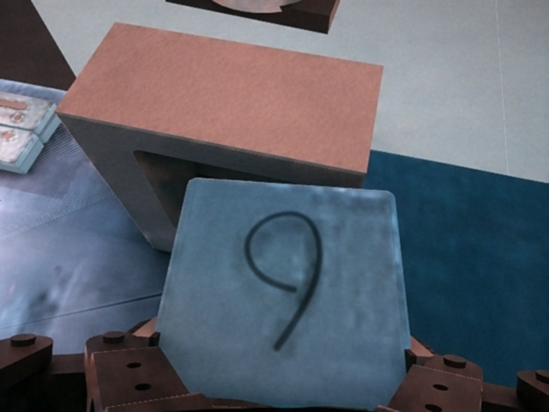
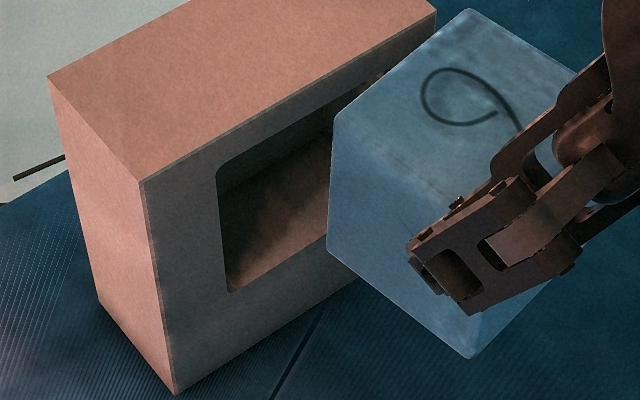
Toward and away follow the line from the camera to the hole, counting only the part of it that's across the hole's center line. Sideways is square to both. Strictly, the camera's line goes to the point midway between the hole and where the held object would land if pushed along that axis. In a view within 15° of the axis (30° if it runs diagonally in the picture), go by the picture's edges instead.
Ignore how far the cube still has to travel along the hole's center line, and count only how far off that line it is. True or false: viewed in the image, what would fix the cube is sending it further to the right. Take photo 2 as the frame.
False
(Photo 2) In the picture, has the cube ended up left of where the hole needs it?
No
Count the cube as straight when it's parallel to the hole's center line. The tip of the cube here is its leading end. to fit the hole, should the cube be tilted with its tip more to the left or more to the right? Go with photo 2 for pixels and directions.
right
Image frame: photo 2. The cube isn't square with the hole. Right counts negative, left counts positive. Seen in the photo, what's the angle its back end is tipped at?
-9°
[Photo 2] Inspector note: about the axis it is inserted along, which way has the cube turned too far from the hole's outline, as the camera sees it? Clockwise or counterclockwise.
clockwise
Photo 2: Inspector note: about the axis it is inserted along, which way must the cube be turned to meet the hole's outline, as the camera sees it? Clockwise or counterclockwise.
counterclockwise
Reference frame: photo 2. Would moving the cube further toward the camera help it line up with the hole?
No
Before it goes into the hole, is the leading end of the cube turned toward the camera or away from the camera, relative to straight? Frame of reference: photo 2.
toward
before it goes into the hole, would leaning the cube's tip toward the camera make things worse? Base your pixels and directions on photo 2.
yes
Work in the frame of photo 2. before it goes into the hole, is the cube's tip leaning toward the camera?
yes
